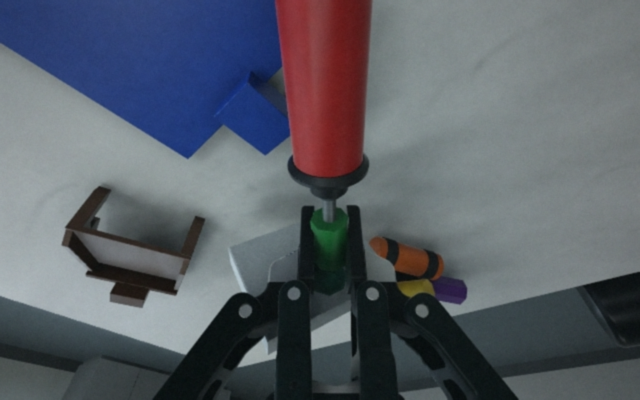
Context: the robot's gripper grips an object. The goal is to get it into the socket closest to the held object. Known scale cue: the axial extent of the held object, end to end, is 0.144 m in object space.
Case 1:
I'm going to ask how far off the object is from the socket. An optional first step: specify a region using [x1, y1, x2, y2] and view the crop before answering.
[250, 170, 400, 320]
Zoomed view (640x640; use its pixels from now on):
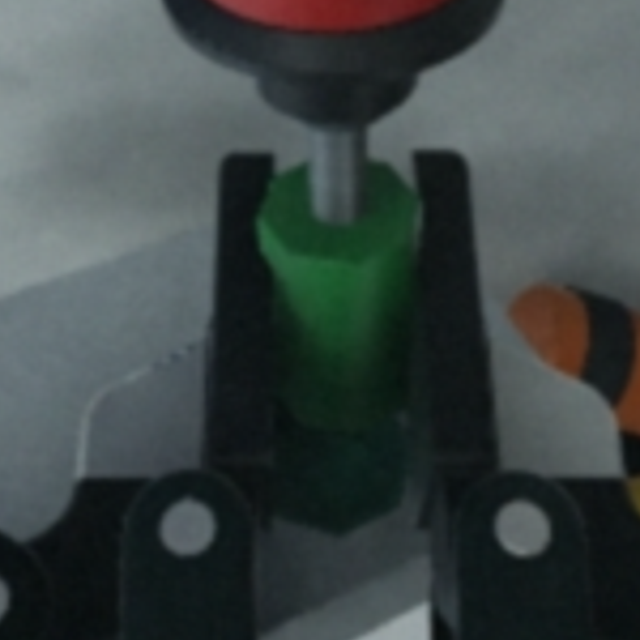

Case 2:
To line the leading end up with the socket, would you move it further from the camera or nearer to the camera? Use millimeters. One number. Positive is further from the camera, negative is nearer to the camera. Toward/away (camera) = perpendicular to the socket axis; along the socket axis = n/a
-0.4

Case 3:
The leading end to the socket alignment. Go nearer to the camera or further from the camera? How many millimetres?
Nearer, 0.4 mm

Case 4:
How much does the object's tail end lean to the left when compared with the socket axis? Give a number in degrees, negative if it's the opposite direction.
+10

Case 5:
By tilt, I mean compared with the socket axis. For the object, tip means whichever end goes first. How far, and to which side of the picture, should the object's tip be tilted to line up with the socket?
10° to the left

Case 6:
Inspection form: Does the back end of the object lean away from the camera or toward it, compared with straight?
The back end leans 3° away from the camera.

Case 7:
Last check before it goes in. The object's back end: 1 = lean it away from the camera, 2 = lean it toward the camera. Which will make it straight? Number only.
2

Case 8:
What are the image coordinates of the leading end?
(344, 376)

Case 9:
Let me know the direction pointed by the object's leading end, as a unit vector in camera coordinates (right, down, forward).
[0.04, 0.76, 0.64]

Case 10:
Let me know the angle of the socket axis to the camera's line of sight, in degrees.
31°

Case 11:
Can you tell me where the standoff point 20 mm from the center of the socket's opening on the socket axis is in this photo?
(348, 362)

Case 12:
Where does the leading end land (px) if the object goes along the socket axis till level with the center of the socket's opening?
(325, 447)

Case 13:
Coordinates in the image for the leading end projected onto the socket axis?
(344, 379)

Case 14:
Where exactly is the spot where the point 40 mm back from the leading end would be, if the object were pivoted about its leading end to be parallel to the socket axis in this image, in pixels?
(405, 146)
